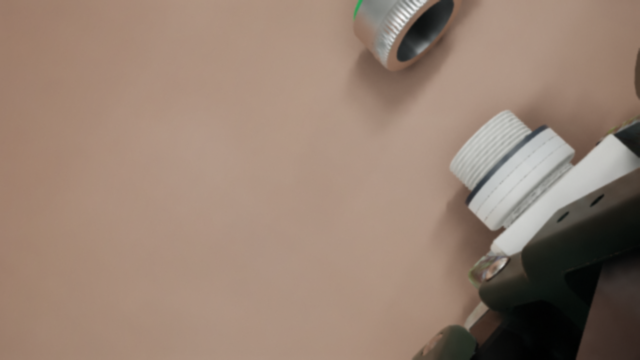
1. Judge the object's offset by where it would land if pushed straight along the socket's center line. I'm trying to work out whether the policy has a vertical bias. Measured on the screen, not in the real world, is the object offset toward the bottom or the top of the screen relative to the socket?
Bottom
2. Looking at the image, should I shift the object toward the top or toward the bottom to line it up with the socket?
Shift it toward the top of the image.
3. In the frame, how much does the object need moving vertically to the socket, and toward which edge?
11 mm, toward the top edge
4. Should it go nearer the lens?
No
